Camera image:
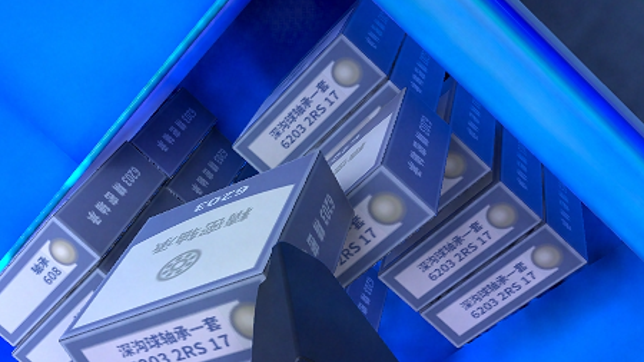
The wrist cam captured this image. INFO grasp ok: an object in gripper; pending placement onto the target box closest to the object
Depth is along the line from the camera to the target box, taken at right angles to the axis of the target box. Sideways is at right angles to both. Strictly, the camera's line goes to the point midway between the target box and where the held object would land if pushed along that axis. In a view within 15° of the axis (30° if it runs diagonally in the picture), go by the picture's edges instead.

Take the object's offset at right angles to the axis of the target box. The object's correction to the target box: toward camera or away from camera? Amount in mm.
Toward camera, 5.3 mm.
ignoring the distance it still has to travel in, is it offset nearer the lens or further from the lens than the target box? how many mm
further from the lens, 5.3 mm
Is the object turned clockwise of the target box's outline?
Yes.
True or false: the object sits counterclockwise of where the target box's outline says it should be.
False.
